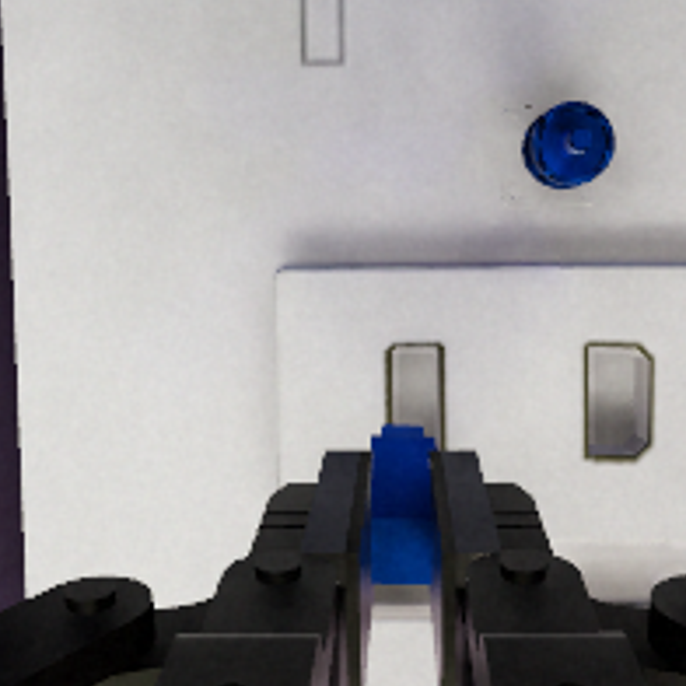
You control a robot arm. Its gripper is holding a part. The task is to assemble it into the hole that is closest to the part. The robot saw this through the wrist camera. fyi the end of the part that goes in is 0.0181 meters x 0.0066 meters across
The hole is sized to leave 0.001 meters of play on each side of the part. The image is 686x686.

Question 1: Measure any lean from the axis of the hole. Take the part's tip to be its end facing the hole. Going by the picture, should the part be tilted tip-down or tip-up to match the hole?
tip-down
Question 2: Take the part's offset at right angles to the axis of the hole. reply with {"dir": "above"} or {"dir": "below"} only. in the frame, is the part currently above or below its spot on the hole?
{"dir": "below"}
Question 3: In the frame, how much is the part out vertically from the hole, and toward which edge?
7.8 mm, toward the bottom edge
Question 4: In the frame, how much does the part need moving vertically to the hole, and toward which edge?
7.8 mm, toward the top edge
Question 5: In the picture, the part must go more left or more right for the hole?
More right
